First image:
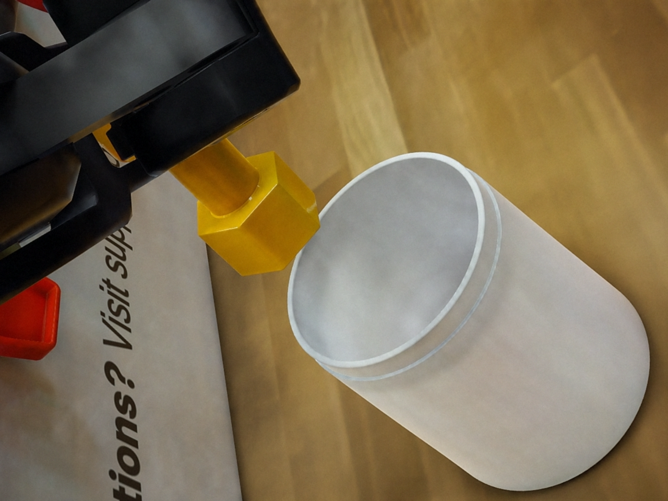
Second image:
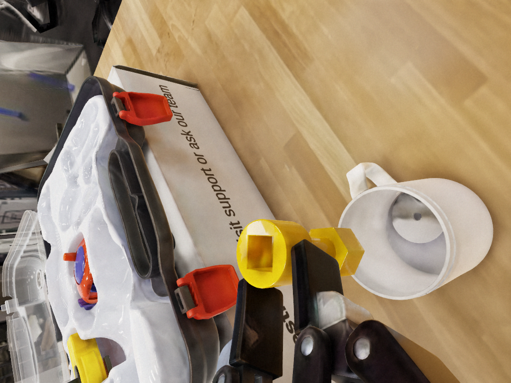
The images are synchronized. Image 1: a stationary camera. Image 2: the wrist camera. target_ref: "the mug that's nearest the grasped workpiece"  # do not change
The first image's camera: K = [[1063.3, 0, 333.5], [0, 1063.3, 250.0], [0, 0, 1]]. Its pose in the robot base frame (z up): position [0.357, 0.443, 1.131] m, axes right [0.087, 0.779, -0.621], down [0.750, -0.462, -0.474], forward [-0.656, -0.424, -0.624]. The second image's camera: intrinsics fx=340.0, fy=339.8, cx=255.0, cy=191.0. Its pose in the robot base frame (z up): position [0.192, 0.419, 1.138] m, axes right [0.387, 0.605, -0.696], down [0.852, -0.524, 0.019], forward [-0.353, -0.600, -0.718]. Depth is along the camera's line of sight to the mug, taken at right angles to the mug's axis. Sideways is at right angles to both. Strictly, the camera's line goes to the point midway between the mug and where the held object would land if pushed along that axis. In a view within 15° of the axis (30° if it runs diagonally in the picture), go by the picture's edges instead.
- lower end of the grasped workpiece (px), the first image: (279, 235)
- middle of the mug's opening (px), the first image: (380, 255)
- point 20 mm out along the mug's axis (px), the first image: (332, 217)
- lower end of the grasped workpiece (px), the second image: (340, 251)
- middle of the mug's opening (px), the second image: (387, 242)
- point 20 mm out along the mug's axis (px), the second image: (371, 247)
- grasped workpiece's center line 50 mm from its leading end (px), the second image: (284, 253)
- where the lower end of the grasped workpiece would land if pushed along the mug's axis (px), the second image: (357, 247)
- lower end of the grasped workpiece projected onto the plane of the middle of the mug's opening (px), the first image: (326, 270)
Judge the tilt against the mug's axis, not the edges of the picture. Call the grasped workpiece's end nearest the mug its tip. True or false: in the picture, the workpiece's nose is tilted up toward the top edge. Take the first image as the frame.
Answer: False
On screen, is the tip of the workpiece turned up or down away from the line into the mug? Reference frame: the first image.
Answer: down
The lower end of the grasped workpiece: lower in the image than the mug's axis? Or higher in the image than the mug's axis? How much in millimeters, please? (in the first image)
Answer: lower, 12 mm
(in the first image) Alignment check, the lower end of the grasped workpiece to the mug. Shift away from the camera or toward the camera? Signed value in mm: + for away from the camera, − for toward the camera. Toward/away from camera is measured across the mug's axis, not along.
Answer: -14
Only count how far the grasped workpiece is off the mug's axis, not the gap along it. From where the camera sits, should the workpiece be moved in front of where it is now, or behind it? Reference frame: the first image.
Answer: in front
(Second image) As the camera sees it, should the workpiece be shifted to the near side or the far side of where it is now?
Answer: the near side
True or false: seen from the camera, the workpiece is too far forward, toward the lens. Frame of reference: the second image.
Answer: False
